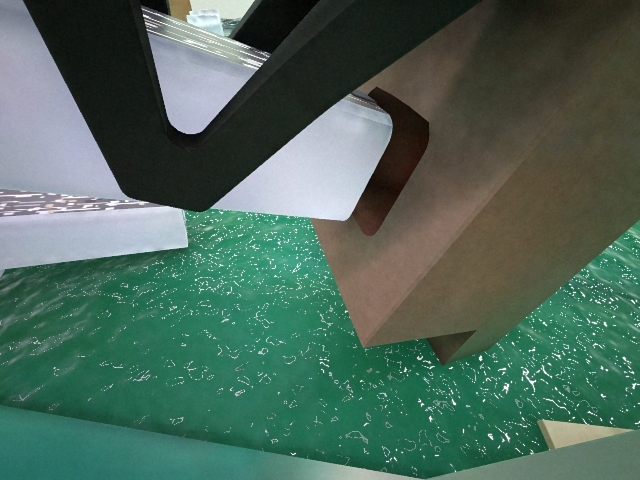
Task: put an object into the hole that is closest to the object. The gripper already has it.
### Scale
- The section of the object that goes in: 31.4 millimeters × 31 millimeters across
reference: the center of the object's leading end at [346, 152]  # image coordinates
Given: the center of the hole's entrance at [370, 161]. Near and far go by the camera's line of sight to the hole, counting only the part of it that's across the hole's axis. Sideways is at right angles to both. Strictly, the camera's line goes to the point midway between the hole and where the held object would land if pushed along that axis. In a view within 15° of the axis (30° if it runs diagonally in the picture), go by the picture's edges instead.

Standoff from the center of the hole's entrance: 0.45 cm

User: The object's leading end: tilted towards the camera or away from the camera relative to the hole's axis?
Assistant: Away

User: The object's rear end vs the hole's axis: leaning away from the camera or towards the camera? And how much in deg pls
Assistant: Towards, 2.0°
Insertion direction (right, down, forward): [0.91, 0.04, 0.42]

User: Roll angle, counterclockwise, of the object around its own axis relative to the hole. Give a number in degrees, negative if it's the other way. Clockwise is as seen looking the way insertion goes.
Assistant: -0.1

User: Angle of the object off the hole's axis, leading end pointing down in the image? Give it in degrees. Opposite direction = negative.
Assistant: 1.0

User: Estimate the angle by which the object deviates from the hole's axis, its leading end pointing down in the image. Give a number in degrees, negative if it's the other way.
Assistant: 1.0

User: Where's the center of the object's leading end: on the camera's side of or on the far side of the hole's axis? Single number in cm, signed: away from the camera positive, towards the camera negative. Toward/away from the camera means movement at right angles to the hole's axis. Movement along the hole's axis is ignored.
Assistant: 0.68

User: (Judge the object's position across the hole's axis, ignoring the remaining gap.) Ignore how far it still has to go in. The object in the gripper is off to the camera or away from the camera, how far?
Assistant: Away from the camera, 6.8 mm.
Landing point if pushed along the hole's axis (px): [359, 155]
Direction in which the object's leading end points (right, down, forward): [0.89, 0.05, 0.46]

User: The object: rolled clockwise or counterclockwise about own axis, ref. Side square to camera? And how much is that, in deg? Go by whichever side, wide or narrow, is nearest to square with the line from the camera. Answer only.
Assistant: Clockwise, 20.5°
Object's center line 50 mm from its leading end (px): [139, 104]
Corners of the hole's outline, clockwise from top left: [371, 81], [440, 126], [369, 244], [332, 180]
